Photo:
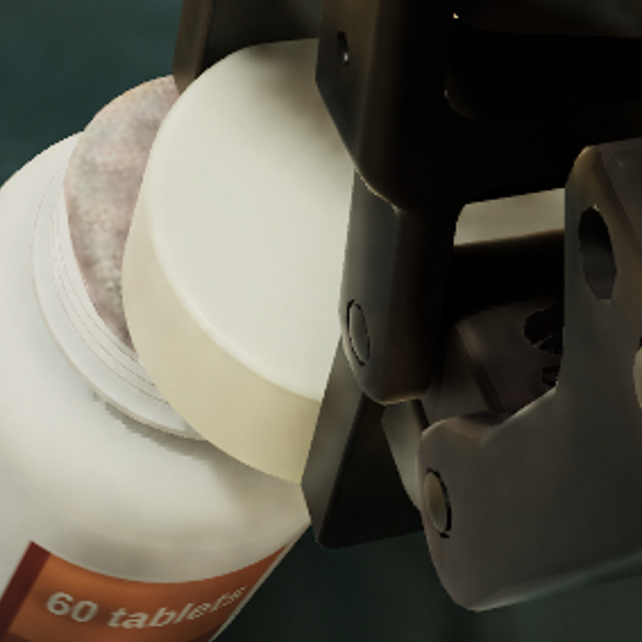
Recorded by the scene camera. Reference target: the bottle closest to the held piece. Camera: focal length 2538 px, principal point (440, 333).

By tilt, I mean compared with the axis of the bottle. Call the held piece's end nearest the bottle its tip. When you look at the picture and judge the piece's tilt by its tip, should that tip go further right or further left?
The tip should go further left.

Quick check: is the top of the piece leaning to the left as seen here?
Yes.

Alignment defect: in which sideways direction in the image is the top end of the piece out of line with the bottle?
Left

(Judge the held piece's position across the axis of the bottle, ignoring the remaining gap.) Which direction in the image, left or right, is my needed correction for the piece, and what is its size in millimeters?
Left, 9 mm

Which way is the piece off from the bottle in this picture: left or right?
right

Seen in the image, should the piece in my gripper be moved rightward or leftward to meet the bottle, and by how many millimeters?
Leftward, 9 mm

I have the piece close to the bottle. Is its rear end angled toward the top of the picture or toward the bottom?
Top

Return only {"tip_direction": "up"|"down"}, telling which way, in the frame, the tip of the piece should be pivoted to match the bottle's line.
{"tip_direction": "up"}

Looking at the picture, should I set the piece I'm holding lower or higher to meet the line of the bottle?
higher

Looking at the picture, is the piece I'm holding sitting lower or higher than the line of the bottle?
lower
